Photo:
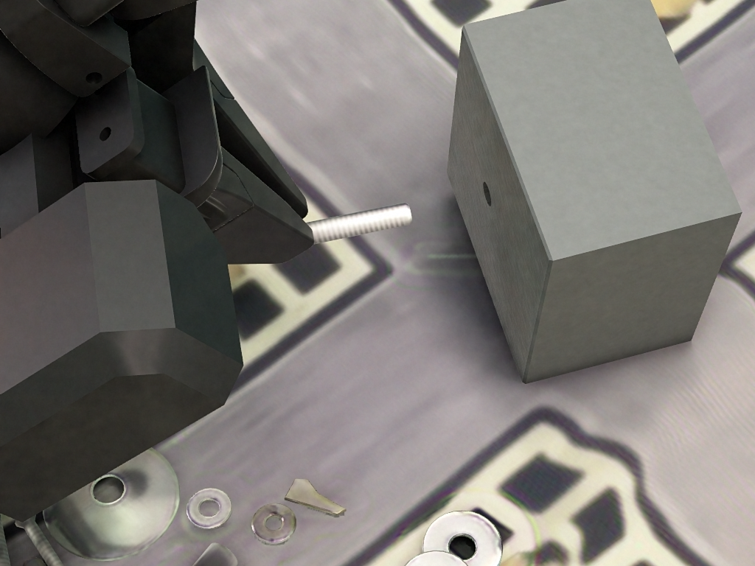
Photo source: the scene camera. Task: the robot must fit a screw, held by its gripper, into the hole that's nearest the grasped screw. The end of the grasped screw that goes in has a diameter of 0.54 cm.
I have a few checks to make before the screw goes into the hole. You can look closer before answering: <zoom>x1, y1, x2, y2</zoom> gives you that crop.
<zoom>290, 70, 580, 360</zoom>
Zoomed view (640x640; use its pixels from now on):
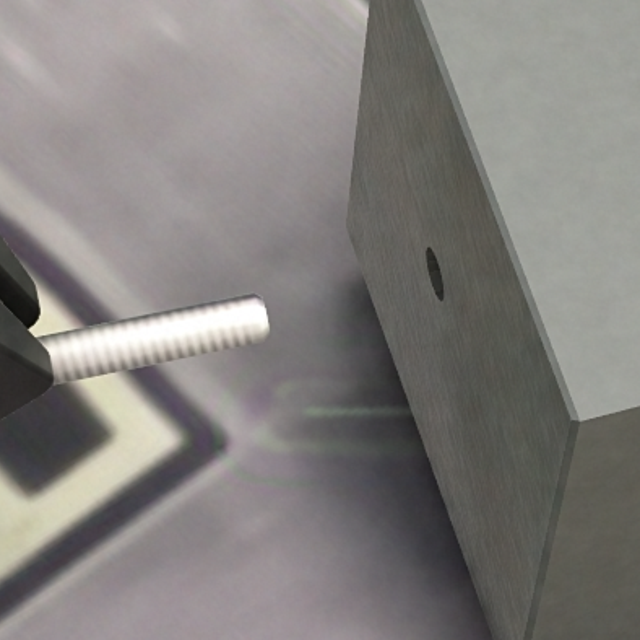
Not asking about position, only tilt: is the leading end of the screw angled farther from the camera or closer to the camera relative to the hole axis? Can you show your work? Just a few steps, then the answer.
If it were straight, the screw would be seen about 80° from end-on
It's seen about 88° from end-on
Its tail end leans 88 - 80 = 8° farther from the camera, so its leading end points closer to the camera
Final answer: Closer
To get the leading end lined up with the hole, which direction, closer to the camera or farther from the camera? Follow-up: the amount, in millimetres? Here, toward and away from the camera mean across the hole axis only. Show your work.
Leading end at (266, 315), hole at (434, 273)
Gap along the axis ≈ 18.5 mm
Pushed straight in, it lands at (428, 274)
Its miss has a component of 7.0 px farther from the camera
Scale that way ≈ 1.93 px/mm
Offset = 7.0 / 1.93 = 3.6 mm
Final answer: Closer, 3.6 mm
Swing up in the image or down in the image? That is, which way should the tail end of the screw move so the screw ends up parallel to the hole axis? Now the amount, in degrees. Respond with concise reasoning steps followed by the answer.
Leading end at (266, 315)
20 mm back along its center line: (85, 352)
If it were straight, that would be at (88, 360)
The difference has a component of 8.0 px up in the image
At about 9.27 px/mm, that's 8.0 / 9.27 = 0.9 mm
Its tail end leans asin(0.9 / 20) = 3° that way, so its leading end points down in the image
Final answer: Down, 3 deg
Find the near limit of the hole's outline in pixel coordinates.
(440, 272)
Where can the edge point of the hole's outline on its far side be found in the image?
(429, 275)
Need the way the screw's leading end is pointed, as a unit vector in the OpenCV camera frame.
[0.98, -0.20, 0.02]
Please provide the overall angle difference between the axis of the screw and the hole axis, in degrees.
8 deg
